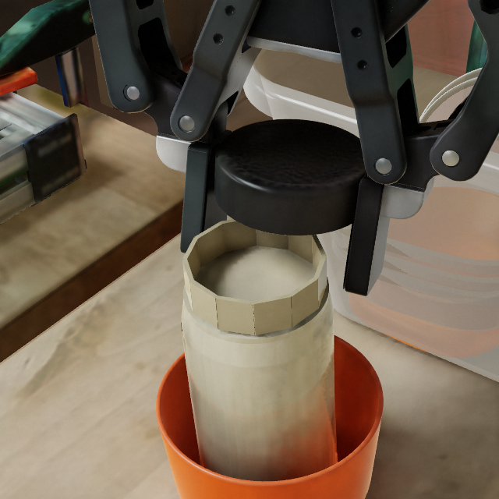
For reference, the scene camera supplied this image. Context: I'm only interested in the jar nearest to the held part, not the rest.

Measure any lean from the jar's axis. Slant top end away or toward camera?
toward
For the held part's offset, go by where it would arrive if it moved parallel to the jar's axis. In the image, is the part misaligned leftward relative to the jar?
No
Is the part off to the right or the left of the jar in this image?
The right
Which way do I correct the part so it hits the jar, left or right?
left
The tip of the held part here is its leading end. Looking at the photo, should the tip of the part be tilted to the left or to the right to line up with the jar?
To the right.
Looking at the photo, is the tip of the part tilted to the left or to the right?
To the left.
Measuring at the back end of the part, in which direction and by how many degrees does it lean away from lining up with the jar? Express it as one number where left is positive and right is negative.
-5.2°
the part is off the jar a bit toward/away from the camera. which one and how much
away, 24 mm
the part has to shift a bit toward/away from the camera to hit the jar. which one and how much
toward, 24 mm
